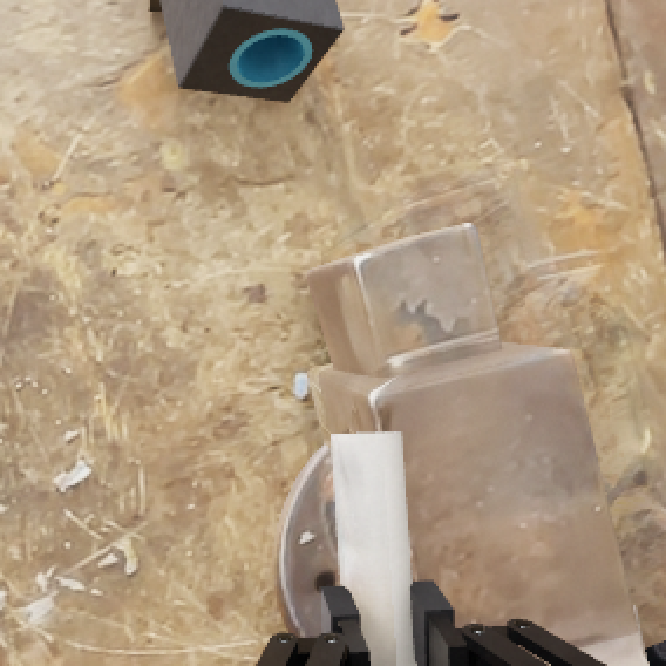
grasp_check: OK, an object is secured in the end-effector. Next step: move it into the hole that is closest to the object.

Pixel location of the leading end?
[365, 431]
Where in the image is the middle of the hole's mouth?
[270, 59]
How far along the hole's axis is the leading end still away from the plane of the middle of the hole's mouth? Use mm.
118.8 mm
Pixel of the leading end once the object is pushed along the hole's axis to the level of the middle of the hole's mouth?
[271, 59]
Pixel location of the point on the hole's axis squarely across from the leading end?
[365, 431]
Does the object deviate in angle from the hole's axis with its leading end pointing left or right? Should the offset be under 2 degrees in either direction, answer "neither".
Right
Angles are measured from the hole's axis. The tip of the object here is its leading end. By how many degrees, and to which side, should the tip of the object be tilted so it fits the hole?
10.4° to the left
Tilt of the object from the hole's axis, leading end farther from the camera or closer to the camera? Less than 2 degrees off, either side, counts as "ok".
Closer
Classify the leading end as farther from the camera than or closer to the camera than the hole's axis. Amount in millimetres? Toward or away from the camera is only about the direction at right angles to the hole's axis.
0.0 mm
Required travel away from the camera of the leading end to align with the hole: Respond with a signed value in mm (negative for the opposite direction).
0.0
